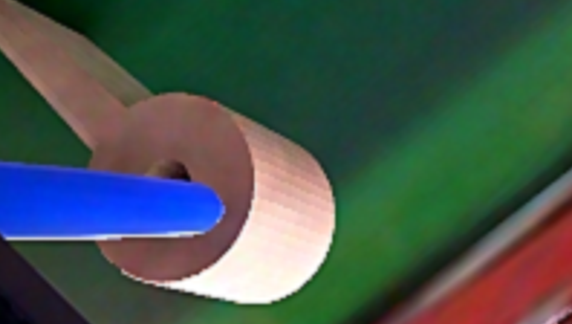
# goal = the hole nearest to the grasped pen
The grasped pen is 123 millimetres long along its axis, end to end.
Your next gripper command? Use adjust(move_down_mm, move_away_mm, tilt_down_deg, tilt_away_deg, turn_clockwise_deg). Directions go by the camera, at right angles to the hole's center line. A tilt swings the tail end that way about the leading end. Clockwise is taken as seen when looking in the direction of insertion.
adjust(-0.8, 9.4, -7, 1, 0)
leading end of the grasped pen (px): (213, 209)
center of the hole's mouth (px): (166, 185)
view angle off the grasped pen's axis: 26.3°
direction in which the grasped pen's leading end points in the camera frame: [0.49, 0.15, 0.86]
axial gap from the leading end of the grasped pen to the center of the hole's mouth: 2.9 mm
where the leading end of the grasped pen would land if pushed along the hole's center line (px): (222, 212)
